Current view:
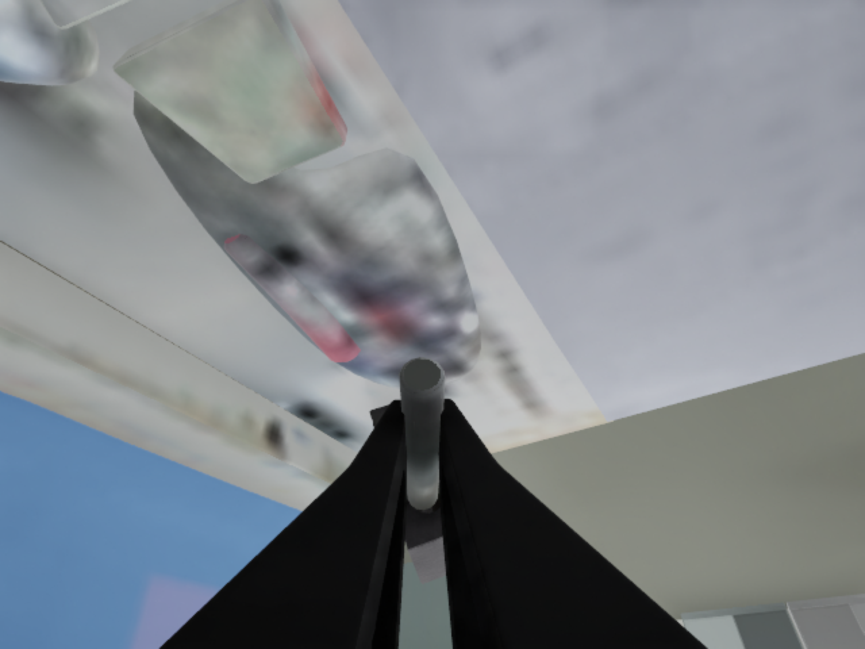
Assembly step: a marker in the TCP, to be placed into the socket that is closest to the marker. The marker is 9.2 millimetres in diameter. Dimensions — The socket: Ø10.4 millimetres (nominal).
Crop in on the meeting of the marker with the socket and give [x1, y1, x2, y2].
[330, 400, 470, 540]
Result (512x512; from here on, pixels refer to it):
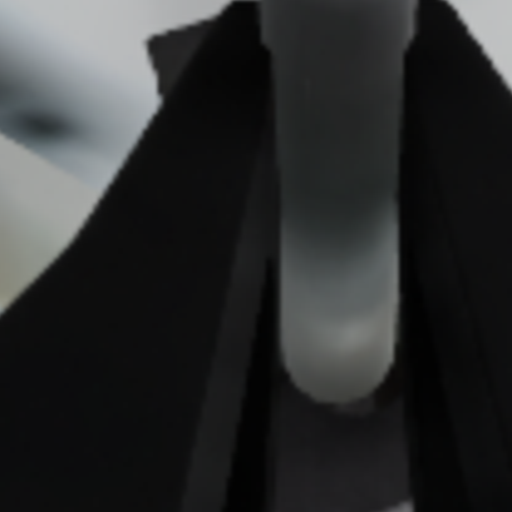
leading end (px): [337, 350]
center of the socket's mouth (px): [357, 351]
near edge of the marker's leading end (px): [350, 406]
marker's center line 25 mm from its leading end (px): [337, 221]
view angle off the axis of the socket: 21°
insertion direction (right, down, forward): [0.07, 0.64, 0.77]
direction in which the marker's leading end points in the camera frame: [-0.01, 0.64, 0.77]
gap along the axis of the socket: 0.6 mm
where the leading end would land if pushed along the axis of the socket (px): [338, 353]
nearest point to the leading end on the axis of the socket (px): [356, 348]
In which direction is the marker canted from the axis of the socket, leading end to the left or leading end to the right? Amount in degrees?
5° left
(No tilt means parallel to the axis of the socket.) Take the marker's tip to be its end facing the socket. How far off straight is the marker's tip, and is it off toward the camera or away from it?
2°, away from the camera
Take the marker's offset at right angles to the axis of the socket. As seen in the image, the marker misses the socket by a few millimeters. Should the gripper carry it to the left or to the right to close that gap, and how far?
To the right, 1.5 mm
